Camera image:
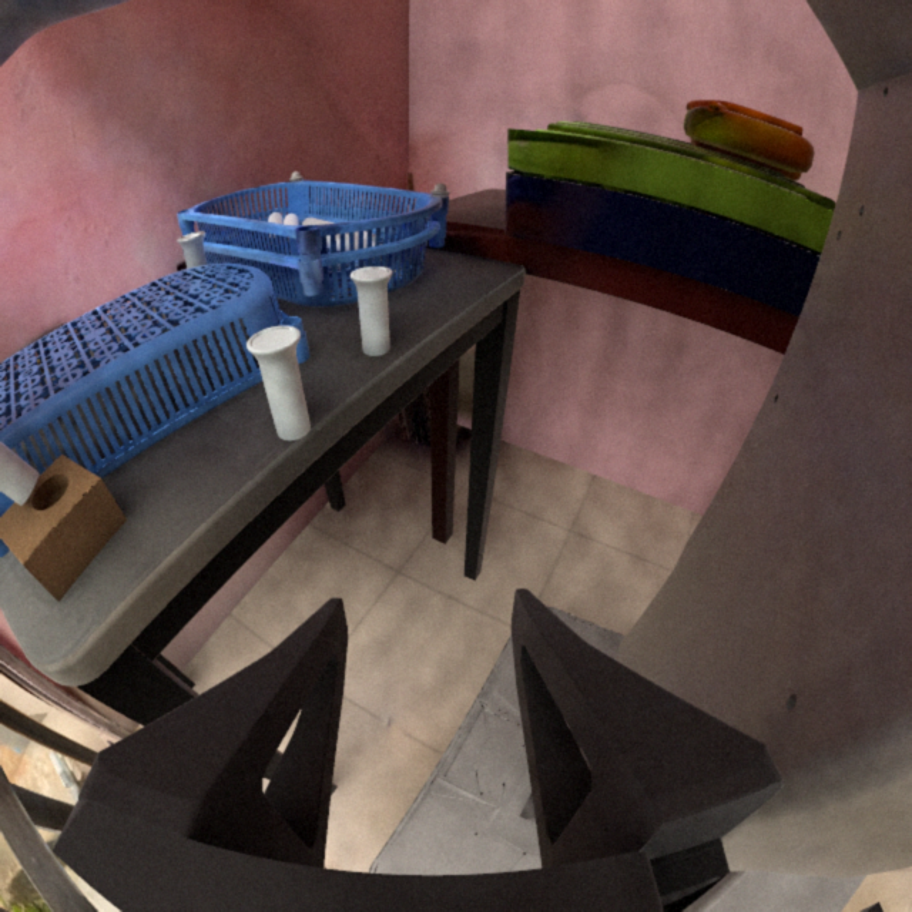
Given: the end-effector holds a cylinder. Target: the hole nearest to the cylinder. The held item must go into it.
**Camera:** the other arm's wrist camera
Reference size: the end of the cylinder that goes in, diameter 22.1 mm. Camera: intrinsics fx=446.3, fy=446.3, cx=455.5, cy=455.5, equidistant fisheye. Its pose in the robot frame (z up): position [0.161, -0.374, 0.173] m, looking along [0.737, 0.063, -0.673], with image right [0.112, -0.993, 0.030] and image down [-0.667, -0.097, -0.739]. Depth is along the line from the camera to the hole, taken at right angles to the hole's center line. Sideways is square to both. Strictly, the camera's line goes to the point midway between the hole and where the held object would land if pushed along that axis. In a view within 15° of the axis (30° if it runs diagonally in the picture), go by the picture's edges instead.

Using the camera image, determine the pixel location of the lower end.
x=29, y=489
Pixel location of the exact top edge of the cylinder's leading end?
x=38, y=472
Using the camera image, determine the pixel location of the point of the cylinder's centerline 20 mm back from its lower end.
x=3, y=469
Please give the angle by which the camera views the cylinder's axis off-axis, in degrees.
79°
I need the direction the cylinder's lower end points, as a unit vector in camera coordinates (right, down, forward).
[0.34, 0.56, 0.75]
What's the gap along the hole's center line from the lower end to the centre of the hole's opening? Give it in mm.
6.0 mm
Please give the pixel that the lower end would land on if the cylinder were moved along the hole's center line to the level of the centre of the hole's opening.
x=34, y=496
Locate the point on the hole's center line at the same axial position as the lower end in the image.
x=44, y=484
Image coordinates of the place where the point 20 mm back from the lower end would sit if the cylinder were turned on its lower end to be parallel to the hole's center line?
x=12, y=462
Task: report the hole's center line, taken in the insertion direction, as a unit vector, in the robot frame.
[0.00, 0.00, -1.00]
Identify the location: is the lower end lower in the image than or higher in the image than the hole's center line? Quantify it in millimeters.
lower, 9.5 mm
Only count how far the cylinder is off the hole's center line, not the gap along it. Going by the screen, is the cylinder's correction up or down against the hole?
The correction is up on the screen.
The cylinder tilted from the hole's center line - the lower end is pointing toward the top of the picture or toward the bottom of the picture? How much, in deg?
up, 19°
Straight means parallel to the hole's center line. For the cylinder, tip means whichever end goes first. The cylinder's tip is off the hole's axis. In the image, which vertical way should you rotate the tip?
Down
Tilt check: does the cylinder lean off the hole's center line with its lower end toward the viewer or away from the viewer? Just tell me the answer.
toward
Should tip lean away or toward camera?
away
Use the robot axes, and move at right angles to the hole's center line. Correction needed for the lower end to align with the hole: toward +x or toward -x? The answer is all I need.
+x
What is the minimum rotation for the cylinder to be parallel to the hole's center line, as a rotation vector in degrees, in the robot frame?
[20, 13, 0]
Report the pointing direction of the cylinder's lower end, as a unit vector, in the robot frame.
[0.22, -0.34, -0.91]
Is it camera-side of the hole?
No.
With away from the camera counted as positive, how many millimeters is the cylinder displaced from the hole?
8.1 mm
